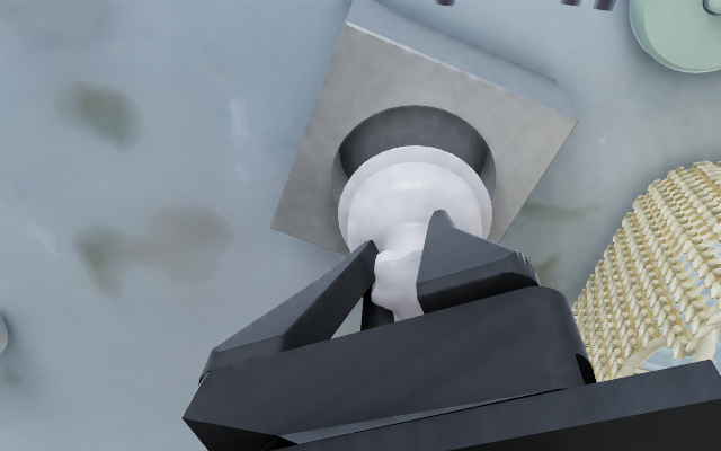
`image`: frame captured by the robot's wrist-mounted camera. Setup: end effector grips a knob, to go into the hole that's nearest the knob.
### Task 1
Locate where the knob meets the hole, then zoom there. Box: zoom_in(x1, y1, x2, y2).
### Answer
zoom_in(190, 0, 550, 360)
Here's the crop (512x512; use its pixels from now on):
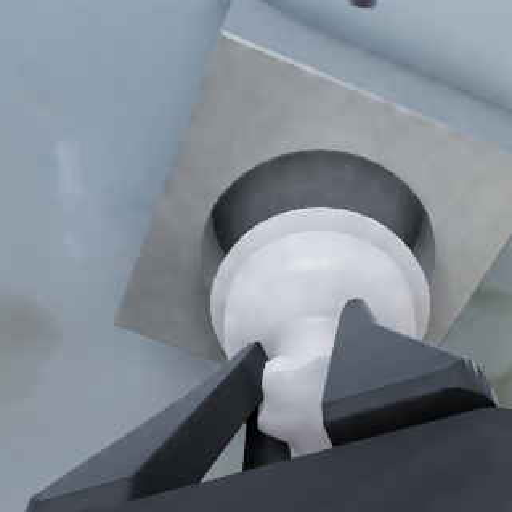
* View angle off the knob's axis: 30 degrees
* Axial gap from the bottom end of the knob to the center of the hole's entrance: 5.2 mm
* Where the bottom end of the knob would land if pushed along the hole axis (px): [318, 294]
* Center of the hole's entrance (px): [316, 260]
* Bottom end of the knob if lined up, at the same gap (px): [316, 271]
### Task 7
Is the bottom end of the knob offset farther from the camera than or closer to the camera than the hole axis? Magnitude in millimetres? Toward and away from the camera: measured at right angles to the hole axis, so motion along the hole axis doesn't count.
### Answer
9.6 mm farther
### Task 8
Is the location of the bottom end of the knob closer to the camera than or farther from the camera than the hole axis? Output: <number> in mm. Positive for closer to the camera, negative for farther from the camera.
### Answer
-9.6
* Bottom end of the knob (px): [318, 305]
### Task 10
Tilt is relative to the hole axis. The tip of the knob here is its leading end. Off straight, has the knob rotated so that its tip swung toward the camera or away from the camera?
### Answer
Away from the camera
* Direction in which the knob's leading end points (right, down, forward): [0.08, -0.52, 0.85]
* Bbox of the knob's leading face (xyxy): [213, 207, 427, 391]
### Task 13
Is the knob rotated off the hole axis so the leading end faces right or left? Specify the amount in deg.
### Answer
0 degrees
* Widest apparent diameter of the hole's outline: 234 px
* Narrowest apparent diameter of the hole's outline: 205 px
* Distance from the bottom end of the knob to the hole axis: 9.6 mm
